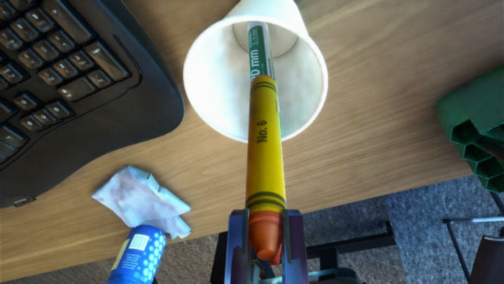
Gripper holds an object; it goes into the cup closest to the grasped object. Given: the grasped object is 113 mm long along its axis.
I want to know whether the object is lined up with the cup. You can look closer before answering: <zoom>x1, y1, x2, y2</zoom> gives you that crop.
<zoom>150, 0, 410, 260</zoom>
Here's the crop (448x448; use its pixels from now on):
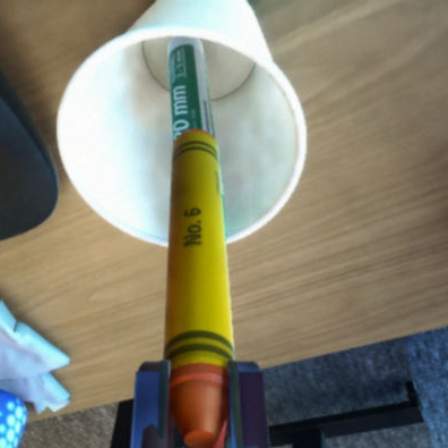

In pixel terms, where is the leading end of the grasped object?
[195, 148]

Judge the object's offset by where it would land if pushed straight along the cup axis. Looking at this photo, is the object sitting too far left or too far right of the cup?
It's sitting too far right.

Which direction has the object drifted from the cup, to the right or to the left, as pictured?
It has drifted to the right.

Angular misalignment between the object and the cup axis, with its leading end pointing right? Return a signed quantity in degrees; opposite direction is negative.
-5.4

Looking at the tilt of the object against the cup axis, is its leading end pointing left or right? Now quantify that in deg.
5.4° left

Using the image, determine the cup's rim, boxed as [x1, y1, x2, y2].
[67, 36, 297, 242]

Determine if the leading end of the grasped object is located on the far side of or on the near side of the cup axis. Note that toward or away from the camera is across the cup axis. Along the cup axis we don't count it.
Near side

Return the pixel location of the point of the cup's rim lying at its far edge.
[164, 240]

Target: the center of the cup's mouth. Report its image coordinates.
[180, 152]

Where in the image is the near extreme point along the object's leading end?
[199, 128]

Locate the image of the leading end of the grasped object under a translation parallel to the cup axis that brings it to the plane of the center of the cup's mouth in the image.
[195, 144]

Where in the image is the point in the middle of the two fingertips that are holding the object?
[199, 375]

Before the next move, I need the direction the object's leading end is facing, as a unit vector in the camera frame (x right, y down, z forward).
[0.02, -0.63, 0.77]

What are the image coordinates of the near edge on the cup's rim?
[200, 38]

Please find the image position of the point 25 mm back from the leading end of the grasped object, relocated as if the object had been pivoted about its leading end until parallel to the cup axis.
[188, 188]

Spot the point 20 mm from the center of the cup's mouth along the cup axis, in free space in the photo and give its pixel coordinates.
[173, 183]

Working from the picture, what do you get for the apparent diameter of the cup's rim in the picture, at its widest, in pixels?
231

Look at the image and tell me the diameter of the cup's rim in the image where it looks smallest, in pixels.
202

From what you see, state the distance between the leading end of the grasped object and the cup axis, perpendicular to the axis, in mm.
6.5
